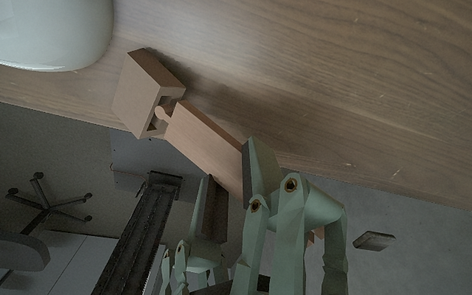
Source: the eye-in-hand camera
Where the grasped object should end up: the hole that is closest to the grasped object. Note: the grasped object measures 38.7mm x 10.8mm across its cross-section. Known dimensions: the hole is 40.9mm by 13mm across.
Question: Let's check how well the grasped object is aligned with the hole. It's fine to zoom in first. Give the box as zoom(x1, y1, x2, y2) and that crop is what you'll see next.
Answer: zoom(120, 40, 310, 230)
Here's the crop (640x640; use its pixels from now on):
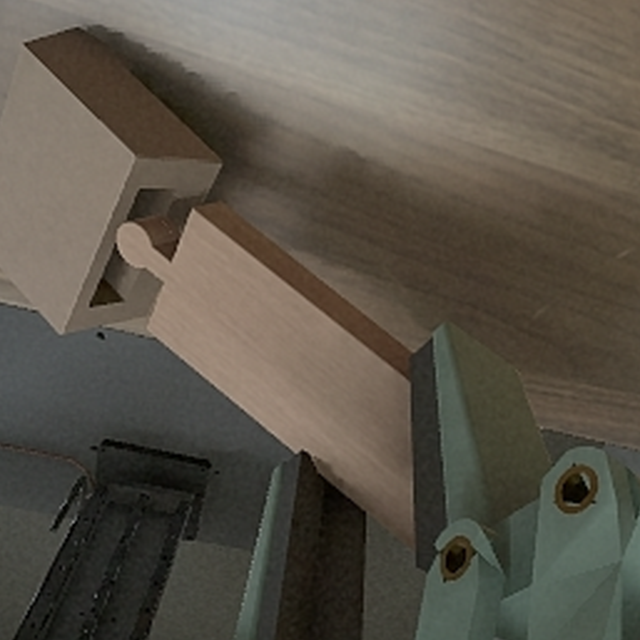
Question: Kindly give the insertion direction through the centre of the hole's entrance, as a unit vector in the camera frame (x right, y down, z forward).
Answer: [-0.70, -0.69, 0.18]
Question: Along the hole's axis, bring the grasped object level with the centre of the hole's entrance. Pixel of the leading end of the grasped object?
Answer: (126, 220)
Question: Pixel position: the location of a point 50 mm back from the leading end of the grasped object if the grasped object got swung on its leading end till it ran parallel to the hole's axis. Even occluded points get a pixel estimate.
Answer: (263, 361)
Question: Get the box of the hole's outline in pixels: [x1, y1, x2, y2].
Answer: [87, 188, 178, 308]
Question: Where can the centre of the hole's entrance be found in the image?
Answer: (131, 250)
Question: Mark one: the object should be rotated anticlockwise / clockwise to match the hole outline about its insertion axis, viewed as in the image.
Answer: clockwise
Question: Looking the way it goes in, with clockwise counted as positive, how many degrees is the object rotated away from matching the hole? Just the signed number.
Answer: -4
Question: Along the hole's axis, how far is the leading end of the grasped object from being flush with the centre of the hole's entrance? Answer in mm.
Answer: 3 mm
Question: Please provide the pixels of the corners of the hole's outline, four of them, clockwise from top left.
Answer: (139, 188), (178, 188), (125, 301), (87, 308)
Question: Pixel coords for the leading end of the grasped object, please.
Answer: (133, 227)
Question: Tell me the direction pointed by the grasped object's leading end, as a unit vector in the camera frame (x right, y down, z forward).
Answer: [-0.78, -0.62, 0.10]
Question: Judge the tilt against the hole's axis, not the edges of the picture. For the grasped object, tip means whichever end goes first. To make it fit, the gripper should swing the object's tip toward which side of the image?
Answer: Right
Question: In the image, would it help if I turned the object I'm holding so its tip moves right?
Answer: Yes
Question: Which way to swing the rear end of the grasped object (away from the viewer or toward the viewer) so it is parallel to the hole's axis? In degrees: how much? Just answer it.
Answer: toward, 3°
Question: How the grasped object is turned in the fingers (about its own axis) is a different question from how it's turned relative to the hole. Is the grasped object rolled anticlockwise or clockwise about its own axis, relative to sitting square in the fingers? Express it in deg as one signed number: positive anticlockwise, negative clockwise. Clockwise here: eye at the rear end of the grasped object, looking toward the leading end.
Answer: 2
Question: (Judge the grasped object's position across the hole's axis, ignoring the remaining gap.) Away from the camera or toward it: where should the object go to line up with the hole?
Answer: Away from it
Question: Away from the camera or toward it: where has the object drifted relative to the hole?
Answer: Toward it
